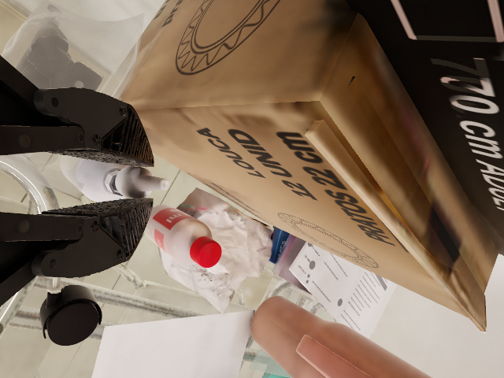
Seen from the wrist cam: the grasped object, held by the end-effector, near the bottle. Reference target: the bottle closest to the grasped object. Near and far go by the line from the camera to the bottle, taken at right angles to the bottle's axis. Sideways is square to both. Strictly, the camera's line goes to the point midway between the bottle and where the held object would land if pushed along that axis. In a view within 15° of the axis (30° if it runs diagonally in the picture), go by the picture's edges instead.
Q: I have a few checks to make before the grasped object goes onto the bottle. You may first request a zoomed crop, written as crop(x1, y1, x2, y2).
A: crop(90, 130, 190, 230)
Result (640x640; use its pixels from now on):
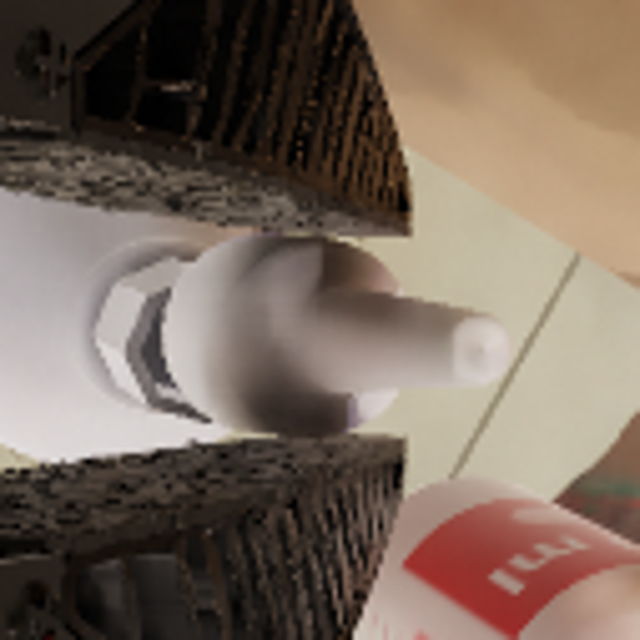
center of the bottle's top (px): [204, 349]
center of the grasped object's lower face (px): [258, 333]
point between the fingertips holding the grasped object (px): [364, 335]
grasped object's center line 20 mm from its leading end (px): [356, 340]
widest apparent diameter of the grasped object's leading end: 199 px
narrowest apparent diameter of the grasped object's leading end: 193 px
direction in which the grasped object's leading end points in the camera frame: [-0.72, -0.05, 0.70]
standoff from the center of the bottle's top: 0.17 cm
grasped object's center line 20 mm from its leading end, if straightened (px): [329, 368]

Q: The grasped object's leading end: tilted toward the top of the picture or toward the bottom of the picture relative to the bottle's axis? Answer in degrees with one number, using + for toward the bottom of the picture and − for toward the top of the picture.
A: +10

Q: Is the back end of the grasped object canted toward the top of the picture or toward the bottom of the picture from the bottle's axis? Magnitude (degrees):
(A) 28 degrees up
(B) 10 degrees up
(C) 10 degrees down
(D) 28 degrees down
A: B

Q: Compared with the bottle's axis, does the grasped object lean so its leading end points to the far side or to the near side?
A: near side

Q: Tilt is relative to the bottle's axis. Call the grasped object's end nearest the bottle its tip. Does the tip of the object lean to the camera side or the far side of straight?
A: It leans to the camera side, by 3°.

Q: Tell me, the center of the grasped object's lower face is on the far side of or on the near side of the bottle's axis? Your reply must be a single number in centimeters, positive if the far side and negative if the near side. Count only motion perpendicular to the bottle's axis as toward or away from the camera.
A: +0.31

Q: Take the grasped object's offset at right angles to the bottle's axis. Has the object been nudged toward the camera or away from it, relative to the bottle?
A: Away from it
